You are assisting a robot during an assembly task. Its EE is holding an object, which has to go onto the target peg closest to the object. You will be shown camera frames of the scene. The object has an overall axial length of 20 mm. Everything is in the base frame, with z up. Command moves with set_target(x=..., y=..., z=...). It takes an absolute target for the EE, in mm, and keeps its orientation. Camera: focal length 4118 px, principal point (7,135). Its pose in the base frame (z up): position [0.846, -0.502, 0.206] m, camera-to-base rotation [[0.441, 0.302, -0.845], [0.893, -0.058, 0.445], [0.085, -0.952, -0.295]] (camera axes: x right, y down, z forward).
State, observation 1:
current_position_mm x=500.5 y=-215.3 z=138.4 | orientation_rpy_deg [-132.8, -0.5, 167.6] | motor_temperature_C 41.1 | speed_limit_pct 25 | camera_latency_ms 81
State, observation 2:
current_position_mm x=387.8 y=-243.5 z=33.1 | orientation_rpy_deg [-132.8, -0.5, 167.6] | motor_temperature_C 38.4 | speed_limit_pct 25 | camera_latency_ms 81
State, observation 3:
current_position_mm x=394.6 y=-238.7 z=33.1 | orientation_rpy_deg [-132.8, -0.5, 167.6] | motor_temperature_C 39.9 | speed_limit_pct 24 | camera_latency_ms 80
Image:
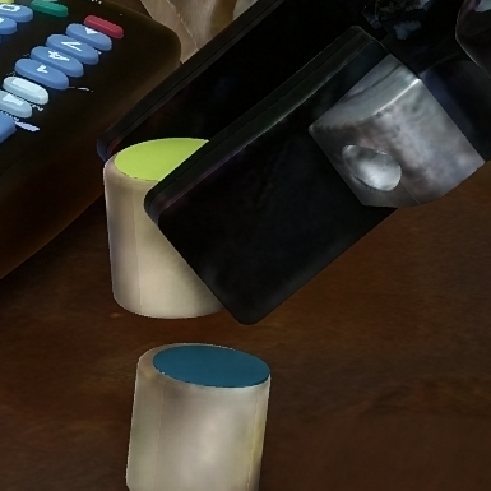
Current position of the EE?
x=394.6 y=-238.7 z=33.1
